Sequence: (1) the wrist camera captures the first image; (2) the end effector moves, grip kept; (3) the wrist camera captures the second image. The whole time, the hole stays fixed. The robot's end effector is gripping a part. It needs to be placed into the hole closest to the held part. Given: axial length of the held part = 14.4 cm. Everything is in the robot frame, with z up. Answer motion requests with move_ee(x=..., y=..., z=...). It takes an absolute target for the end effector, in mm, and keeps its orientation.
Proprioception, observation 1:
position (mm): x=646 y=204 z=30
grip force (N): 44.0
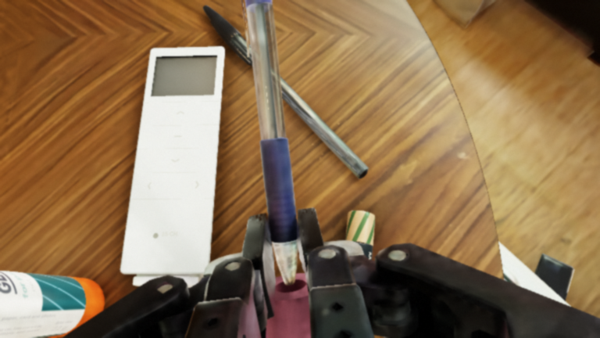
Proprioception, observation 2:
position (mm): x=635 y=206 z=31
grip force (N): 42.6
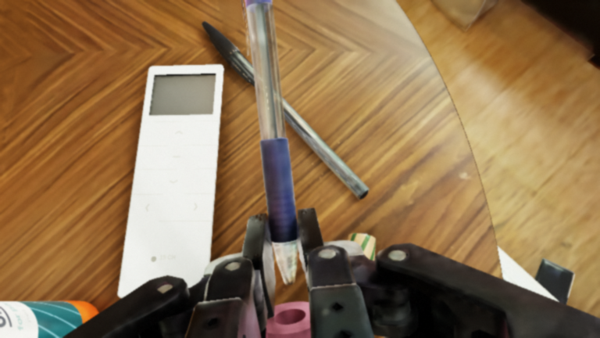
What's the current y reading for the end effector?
206 mm
